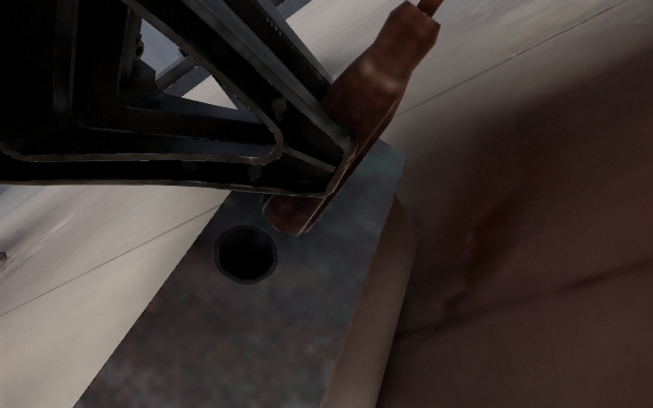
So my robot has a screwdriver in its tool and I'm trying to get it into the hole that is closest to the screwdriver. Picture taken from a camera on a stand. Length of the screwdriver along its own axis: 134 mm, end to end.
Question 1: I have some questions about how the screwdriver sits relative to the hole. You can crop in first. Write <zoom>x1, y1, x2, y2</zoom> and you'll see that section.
<zoom>150, 10, 450, 310</zoom>
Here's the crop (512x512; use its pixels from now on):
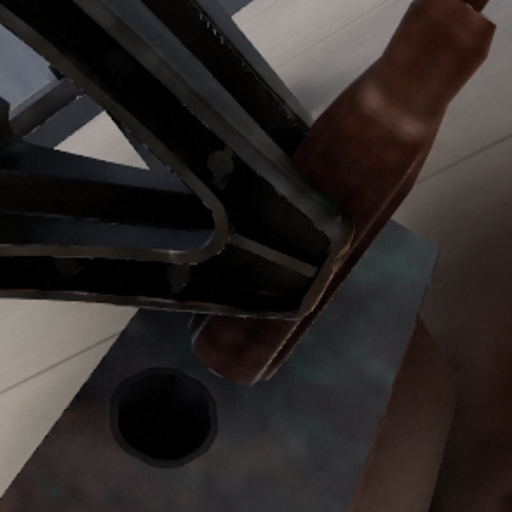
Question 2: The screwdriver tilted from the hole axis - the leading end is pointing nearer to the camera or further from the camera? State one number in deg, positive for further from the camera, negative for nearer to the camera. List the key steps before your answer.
If it were straight, the screwdriver would be seen about 33° from end-on
It's seen about 54° from end-on
Its rear end leans 54 - 33 = 21° further from the camera, so its leading end points nearer to the camera
Final answer: -21
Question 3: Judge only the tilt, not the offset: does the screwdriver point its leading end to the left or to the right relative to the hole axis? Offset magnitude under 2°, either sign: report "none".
Left
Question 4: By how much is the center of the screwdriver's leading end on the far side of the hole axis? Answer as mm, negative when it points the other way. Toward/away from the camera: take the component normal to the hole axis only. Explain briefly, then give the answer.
Leading end at (225, 357), hole at (165, 415)
Gap along the axis ≈ 15.6 mm
Pushed straight in, it lands at (199, 404)
Its miss has a component of 25.1 px further from the camera
Scale that way ≈ 5.57 px/mm
Offset = 25.1 / 5.57 = 4.5 mm
Final answer: +4.5
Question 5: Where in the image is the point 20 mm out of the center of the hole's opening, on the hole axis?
(193, 353)
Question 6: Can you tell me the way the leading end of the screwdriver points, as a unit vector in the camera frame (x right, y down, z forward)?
[-0.52, 0.69, 0.51]
